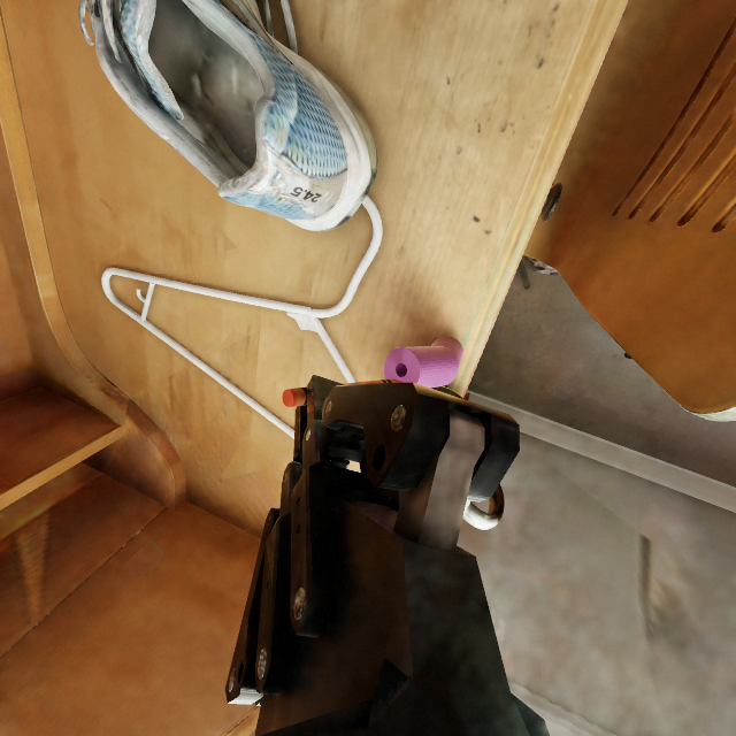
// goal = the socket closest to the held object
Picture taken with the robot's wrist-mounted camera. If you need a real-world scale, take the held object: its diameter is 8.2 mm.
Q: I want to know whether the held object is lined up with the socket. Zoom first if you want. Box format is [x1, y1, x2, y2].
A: [350, 340, 470, 460]
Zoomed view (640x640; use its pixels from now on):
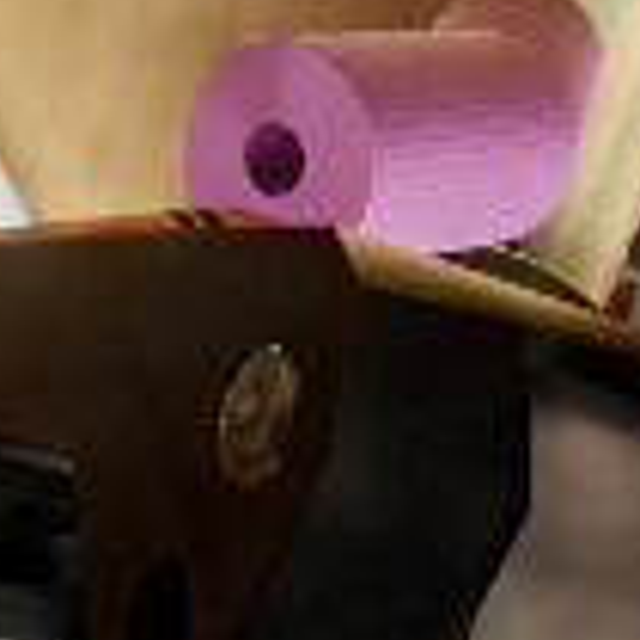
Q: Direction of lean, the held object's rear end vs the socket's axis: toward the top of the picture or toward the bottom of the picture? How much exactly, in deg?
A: Can't tell exactly from this view: probably between 30° up and 5° down. I'd look again from closer, or from another side.
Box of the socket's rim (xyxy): [244, 121, 304, 196]
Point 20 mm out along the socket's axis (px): (167, 170)
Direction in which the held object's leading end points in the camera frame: [0.64, -0.03, 0.77]
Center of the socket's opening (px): (274, 159)
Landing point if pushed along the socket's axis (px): (301, 232)
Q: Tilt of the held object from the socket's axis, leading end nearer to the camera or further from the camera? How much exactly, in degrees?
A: Can't tell exactly from this view: probably between 10° nearer and 25° further. I'd look again from closer, or from another side.
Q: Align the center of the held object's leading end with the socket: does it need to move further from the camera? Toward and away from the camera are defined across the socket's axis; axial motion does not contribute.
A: Yes
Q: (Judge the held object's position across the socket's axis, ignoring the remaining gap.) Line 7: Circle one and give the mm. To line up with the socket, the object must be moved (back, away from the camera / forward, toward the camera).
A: Back, away from the camera, 3 mm
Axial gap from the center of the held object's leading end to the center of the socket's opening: 4 mm
